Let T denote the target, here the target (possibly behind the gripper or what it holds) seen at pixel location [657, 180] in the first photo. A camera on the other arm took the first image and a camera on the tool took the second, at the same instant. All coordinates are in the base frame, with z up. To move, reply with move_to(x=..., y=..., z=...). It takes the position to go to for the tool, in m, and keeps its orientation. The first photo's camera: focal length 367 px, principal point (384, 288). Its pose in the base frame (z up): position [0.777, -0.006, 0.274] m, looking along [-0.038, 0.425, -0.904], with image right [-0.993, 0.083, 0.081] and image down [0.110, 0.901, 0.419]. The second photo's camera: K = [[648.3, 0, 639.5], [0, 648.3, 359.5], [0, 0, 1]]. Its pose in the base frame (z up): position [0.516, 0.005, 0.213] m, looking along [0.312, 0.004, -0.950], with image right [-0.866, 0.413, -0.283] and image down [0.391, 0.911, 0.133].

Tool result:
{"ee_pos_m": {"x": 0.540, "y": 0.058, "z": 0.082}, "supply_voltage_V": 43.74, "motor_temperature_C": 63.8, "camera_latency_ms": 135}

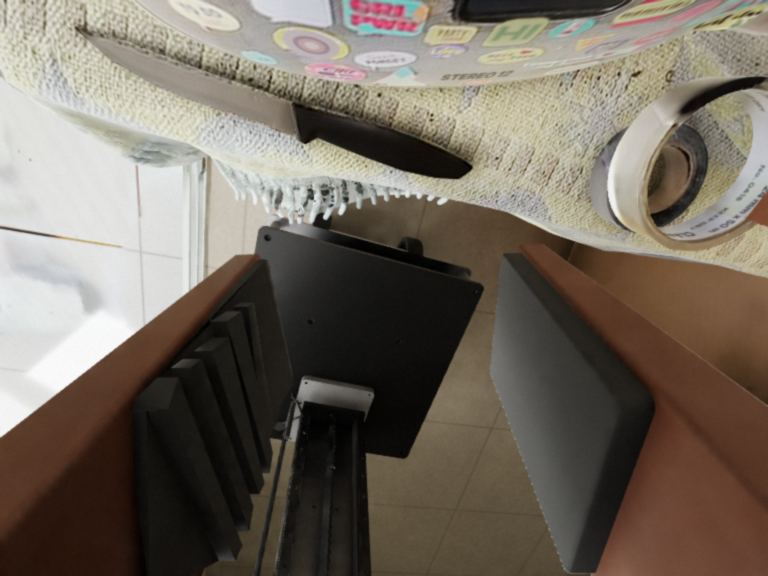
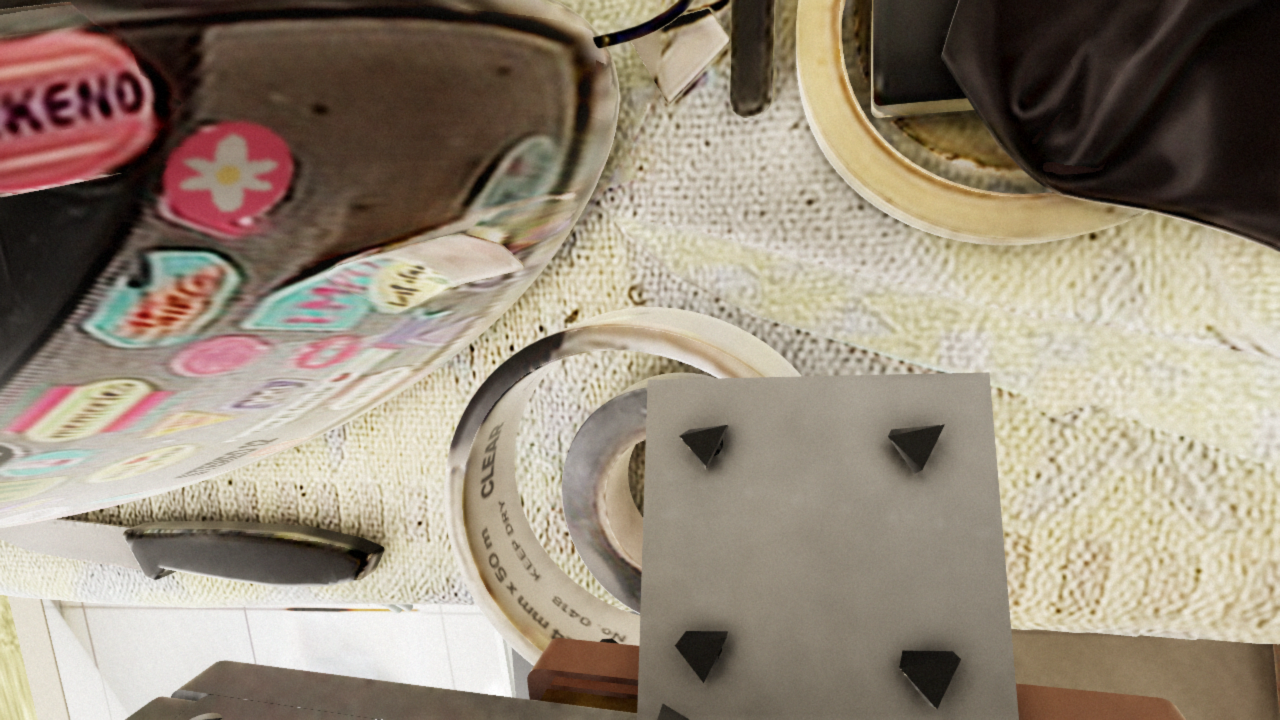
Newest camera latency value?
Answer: 135 ms
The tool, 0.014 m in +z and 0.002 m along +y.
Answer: move_to(x=0.540, y=0.060, z=0.096)
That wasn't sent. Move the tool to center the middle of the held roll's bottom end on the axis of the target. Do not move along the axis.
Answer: move_to(x=0.544, y=0.070, z=0.082)
